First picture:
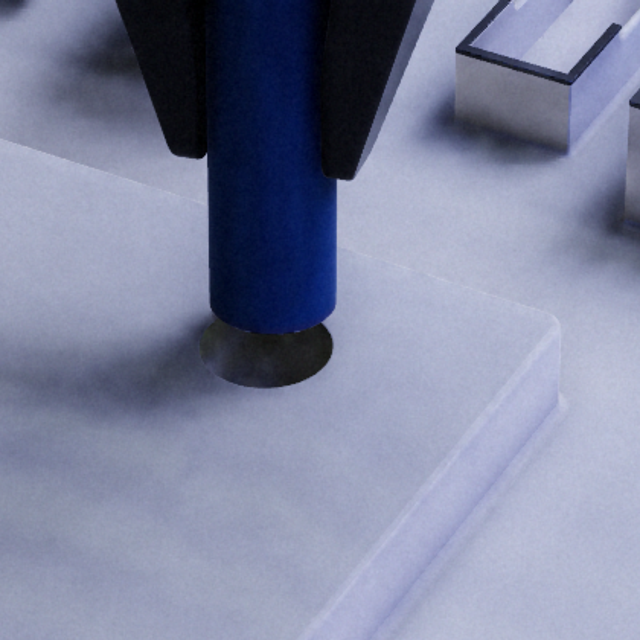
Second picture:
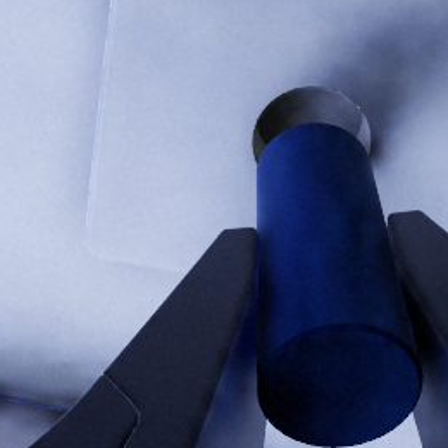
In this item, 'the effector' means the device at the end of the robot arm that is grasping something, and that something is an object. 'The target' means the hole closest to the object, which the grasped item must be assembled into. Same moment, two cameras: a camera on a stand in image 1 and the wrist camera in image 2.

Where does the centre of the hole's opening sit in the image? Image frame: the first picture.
(266, 345)

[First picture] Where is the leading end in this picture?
(272, 303)

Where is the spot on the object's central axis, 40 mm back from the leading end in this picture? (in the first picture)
(271, 21)

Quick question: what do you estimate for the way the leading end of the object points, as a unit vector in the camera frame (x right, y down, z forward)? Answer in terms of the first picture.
[0.01, 0.85, 0.52]

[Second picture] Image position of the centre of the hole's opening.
(311, 142)

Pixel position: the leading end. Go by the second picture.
(313, 173)

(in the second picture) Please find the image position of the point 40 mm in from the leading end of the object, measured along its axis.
(334, 338)

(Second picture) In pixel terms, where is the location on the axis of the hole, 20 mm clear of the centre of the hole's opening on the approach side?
(316, 192)

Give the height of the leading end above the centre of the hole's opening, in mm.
4.4 mm

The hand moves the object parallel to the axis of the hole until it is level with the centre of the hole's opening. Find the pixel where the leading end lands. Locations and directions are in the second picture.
(312, 162)

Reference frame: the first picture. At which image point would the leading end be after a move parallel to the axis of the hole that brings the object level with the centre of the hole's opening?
(273, 331)

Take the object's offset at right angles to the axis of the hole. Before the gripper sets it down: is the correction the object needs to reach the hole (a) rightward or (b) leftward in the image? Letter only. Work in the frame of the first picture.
b

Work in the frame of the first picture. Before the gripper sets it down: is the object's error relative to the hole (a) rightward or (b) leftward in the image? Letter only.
a

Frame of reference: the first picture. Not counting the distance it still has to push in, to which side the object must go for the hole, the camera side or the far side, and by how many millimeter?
To the camera side, 3.0 mm.

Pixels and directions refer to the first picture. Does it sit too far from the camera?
Yes.

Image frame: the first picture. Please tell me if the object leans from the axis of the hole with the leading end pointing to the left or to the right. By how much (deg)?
left, 1°

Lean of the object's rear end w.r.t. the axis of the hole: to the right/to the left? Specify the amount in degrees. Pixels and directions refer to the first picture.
right, 1°

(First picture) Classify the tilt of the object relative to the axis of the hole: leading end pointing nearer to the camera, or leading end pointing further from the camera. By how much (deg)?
nearer, 6°

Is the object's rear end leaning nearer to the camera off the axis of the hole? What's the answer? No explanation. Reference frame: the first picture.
no

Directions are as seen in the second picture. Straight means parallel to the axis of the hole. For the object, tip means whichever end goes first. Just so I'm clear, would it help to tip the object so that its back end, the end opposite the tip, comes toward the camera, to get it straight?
Yes

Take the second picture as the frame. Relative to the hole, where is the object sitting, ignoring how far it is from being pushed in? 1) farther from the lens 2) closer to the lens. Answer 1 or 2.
1
